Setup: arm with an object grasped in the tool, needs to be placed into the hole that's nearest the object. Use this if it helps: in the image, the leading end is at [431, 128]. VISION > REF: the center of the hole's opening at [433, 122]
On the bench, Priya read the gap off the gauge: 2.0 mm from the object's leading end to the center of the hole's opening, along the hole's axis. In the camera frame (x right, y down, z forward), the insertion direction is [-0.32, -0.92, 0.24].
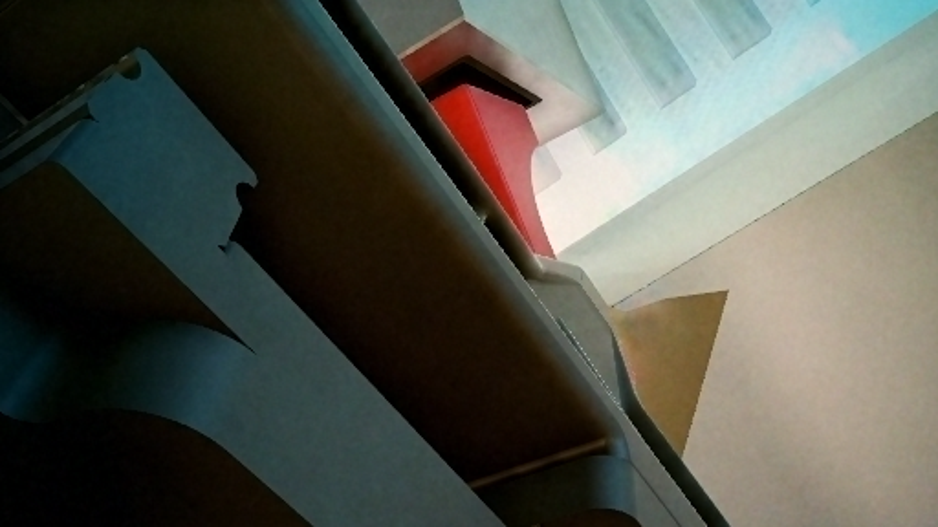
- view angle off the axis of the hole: 66.9°
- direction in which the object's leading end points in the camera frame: [-0.36, -0.92, 0.14]
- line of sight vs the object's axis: 72.9°
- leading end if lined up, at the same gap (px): [436, 131]
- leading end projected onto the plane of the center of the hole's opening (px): [428, 119]
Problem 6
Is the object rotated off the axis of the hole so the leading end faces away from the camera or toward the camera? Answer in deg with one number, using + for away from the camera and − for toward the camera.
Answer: -5.6
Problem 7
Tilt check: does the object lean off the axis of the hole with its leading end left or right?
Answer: left
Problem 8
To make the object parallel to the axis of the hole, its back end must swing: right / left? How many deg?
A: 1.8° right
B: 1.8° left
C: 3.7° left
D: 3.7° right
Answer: B
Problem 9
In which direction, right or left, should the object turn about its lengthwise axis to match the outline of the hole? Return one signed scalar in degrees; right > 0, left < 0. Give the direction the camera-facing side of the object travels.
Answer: -0.8
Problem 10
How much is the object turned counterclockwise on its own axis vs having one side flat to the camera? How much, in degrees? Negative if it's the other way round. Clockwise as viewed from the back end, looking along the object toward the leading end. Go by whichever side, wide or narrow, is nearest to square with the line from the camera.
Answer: 22.5
